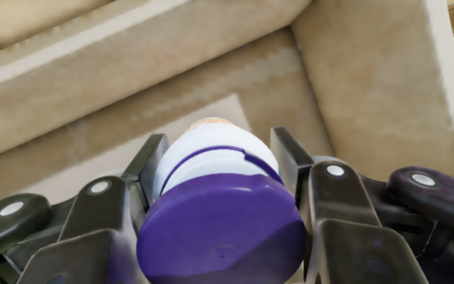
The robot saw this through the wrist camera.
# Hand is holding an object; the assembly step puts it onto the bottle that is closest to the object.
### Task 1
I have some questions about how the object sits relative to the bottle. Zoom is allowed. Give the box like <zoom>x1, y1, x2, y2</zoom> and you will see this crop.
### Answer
<zoom>70, 54, 300, 284</zoom>
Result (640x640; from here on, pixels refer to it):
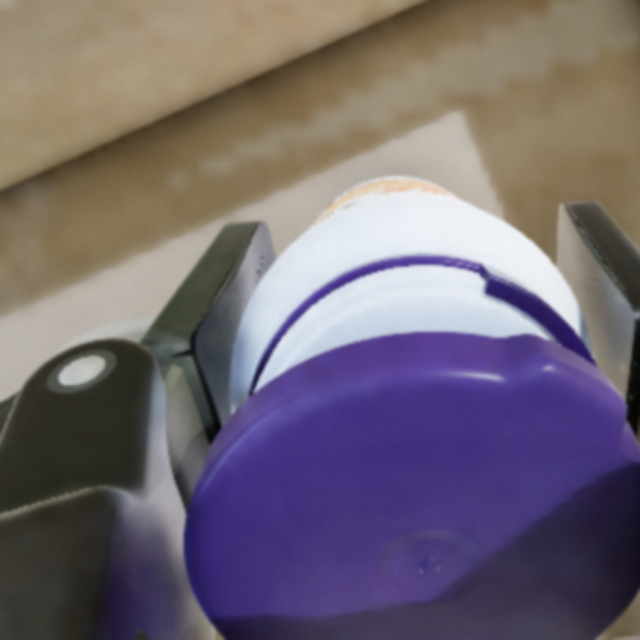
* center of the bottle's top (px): (429,464)
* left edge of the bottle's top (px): (252,498)
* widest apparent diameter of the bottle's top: 346 px
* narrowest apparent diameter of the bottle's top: 317 px
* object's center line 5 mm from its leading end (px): (433,564)
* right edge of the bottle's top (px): (597,432)
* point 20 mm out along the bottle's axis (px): (456,625)
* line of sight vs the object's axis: 50°
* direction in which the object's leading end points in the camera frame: [-0.07, -0.41, 0.91]
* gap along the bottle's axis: 7.6 mm
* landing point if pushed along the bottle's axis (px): (422,465)
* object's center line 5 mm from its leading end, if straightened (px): (435,551)
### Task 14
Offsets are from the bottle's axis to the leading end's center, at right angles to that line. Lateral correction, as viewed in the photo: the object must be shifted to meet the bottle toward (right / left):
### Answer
Right
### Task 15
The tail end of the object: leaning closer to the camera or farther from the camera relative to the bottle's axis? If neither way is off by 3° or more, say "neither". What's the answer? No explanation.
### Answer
farther
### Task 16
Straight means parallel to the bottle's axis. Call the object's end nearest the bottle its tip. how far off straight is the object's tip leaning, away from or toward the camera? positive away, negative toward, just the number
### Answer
-15°
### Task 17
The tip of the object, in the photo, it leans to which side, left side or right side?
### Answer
right
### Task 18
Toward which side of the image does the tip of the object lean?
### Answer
Right
